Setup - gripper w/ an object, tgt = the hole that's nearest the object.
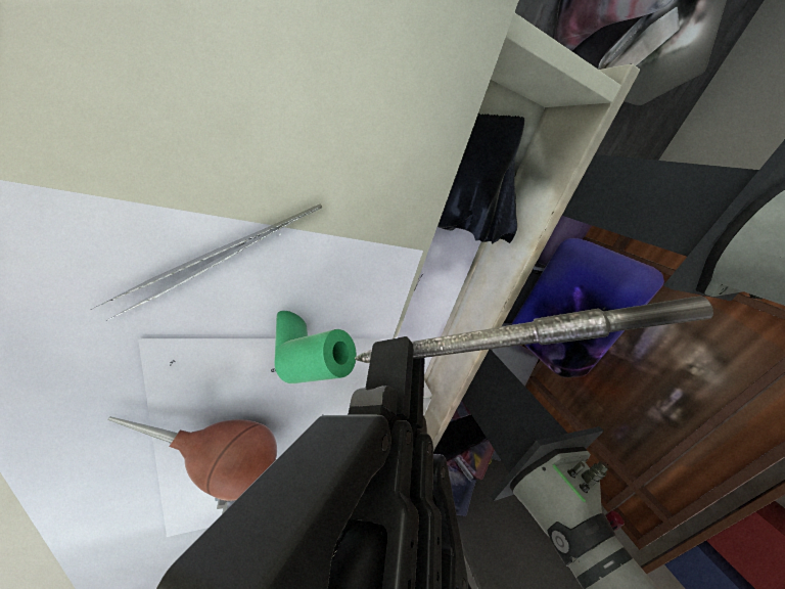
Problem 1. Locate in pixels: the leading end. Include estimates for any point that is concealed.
[355, 358]
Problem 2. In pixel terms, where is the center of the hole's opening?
[341, 352]
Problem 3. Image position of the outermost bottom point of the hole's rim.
[342, 364]
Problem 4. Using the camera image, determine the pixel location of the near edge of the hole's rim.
[332, 354]
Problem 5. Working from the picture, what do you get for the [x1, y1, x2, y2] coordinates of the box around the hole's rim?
[332, 341, 348, 364]
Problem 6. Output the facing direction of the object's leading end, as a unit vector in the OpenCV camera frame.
[-0.88, 0.22, 0.41]
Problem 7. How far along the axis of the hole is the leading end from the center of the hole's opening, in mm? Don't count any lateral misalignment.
12.3 mm
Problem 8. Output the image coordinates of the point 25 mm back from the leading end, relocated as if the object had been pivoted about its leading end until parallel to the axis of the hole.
[390, 352]
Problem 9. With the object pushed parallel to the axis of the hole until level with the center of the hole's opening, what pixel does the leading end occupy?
[339, 361]
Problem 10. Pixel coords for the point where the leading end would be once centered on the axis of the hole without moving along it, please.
[356, 350]
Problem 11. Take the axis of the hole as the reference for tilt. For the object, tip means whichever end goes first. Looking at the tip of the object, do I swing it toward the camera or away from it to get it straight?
Away
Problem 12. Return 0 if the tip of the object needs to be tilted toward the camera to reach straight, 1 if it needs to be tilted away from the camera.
1
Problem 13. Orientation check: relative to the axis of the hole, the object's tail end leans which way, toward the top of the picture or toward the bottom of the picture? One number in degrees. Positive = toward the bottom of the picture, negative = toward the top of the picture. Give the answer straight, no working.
1
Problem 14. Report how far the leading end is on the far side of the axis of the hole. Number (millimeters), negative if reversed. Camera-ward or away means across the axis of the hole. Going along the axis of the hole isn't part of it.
-2.0
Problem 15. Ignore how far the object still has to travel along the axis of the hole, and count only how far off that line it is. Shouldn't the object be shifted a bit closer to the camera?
No
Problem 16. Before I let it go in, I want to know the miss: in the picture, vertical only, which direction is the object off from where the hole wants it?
Down
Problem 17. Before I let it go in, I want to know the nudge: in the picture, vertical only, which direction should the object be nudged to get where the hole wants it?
Up
